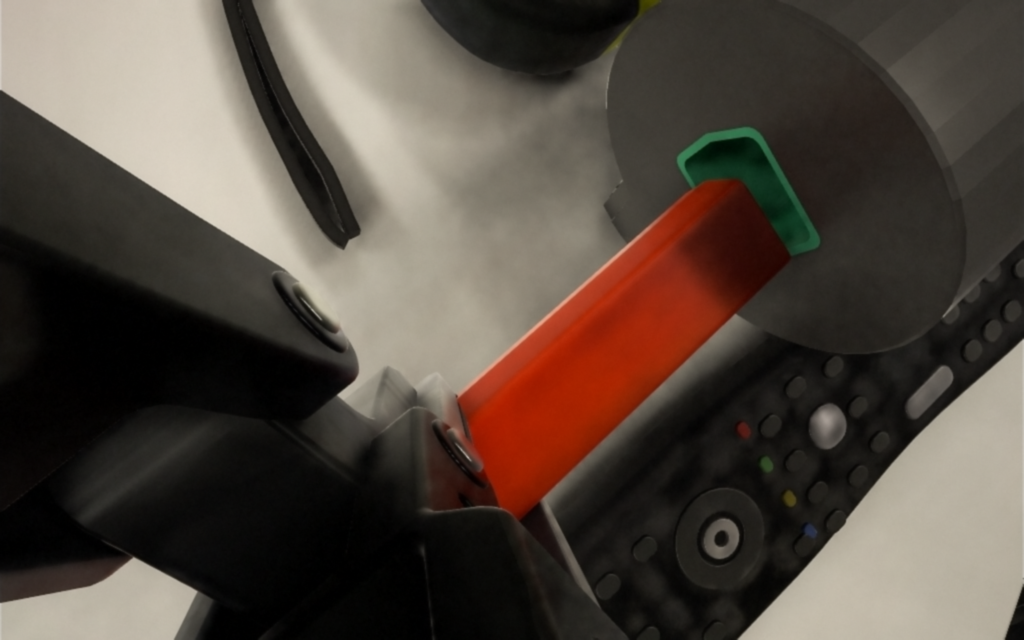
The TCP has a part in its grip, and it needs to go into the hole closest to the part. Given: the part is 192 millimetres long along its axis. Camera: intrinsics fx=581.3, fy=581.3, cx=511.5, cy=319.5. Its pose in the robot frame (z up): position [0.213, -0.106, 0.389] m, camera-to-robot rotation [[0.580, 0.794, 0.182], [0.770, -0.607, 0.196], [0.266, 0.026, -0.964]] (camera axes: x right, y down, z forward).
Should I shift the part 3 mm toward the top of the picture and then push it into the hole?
Not yet. Tilt the part's tail end 3° toward the top of the picture, pivoting on its leading end. Then make that move, and slide it straight in.

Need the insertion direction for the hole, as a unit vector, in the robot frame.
[0.00, 1.00, 0.00]

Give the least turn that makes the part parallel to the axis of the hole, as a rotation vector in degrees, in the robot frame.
[0, 0, -3]

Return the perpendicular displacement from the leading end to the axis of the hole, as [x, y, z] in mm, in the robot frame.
[-2.7, 0.0, -1.3]

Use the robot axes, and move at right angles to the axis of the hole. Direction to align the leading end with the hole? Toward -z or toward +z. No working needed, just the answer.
-z

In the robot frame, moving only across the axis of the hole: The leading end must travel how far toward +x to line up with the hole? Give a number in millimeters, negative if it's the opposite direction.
-3
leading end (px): (736, 224)
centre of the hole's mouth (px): (742, 198)
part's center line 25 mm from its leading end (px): (639, 313)
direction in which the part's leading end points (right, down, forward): [0.74, -0.64, 0.19]
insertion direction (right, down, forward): [0.77, -0.61, 0.20]
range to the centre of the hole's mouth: 11.7 cm
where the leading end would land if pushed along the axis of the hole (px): (754, 209)
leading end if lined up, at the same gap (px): (724, 213)
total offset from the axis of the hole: 3 mm
